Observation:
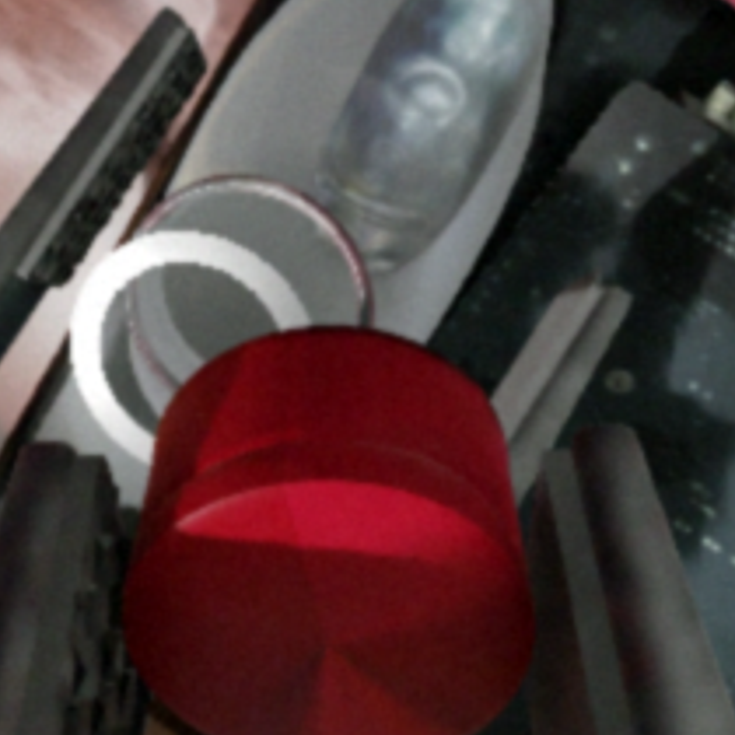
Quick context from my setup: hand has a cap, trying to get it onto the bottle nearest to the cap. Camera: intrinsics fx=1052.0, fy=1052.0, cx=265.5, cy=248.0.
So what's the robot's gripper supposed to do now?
Tilt the cap's back end 11.8° to the left and 13.9° toward the top of the picture, pivoting on its leading end. Shift the cap 15.3 mm to the left and 5.9 mm toward the top of the picture. Then push it straight on.
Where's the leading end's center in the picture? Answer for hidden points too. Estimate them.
(330, 474)
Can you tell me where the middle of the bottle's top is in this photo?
(191, 359)
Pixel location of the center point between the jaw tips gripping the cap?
(327, 541)
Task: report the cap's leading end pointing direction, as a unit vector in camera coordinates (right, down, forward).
[0.06, -0.49, 0.87]
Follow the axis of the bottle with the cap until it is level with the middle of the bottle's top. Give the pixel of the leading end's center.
(349, 435)
